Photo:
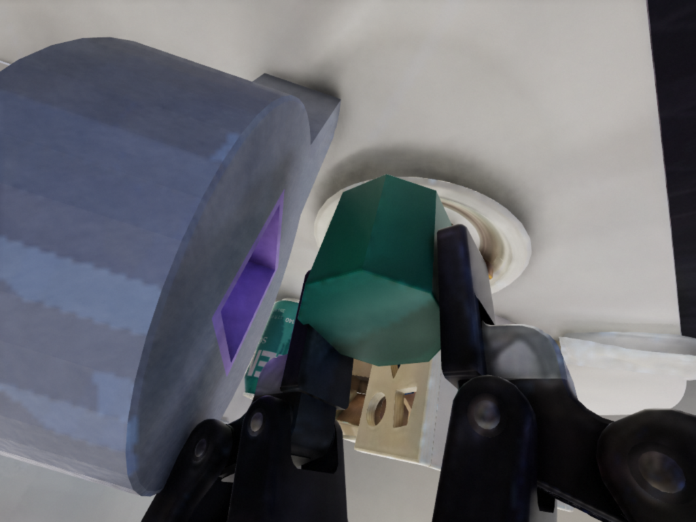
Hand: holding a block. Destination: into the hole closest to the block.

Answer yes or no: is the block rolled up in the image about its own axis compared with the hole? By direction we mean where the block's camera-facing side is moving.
Yes
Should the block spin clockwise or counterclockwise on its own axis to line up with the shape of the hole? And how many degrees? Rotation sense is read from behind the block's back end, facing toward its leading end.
6 degrees counterclockwise
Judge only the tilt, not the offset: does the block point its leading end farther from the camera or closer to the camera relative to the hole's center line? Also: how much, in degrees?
1 degree farther
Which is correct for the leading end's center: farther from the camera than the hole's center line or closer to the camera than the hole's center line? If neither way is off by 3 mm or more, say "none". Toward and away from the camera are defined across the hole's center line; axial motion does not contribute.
Closer
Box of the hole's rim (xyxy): [220, 203, 279, 363]
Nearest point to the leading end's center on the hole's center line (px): (307, 302)
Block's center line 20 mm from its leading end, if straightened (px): (386, 270)
